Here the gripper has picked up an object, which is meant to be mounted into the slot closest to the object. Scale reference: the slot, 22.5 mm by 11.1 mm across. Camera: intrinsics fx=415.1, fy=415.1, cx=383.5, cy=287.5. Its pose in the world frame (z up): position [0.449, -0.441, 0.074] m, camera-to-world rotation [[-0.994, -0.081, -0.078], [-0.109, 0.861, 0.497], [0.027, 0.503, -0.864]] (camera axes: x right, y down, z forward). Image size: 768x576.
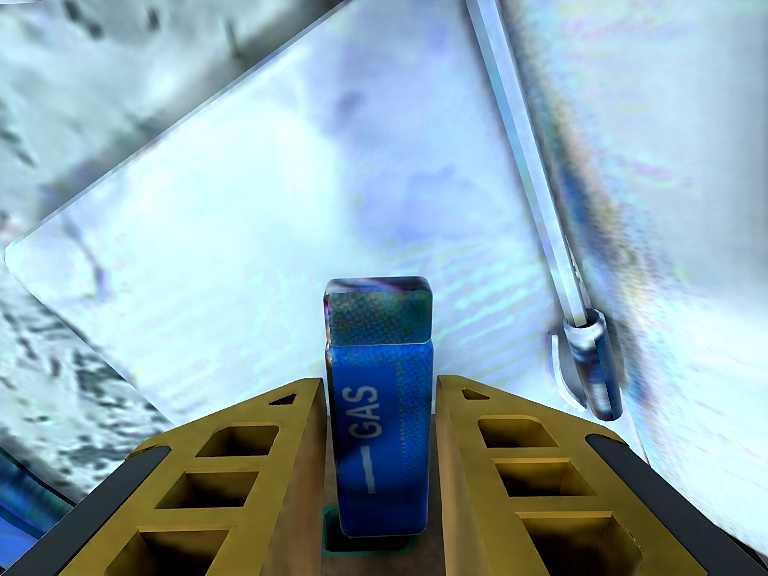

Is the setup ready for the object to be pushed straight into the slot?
No. Swing the object's back end 6° closer to the camera, pivoting on its leading end. Shift the object 4.7 mm left. Then push it straight in.
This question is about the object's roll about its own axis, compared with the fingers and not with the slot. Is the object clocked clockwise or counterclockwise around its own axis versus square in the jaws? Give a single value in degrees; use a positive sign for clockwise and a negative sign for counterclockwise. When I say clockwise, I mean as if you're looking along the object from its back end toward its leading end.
-2
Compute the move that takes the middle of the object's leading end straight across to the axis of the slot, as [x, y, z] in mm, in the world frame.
[4.7, 0.5, -0.2]
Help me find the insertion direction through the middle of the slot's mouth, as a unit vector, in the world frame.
[-0.11, 0.99, 0.00]
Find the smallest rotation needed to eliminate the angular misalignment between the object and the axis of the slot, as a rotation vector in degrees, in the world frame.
[-6, -1, -1]
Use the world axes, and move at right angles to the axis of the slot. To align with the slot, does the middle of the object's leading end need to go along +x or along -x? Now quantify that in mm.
4.7 mm +x
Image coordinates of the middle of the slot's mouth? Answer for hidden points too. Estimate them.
(365, 528)
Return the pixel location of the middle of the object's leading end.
(383, 522)
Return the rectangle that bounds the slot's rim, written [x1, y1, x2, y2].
[320, 507, 409, 551]
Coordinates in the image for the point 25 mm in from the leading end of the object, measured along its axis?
(381, 449)
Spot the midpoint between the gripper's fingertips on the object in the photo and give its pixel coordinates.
(380, 389)
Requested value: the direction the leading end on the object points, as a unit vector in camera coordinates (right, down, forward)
[0.02, 0.91, 0.41]
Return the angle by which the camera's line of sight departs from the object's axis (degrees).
36
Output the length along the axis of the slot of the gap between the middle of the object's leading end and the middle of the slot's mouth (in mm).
2.8
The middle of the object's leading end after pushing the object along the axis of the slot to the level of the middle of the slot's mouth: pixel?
(383, 528)
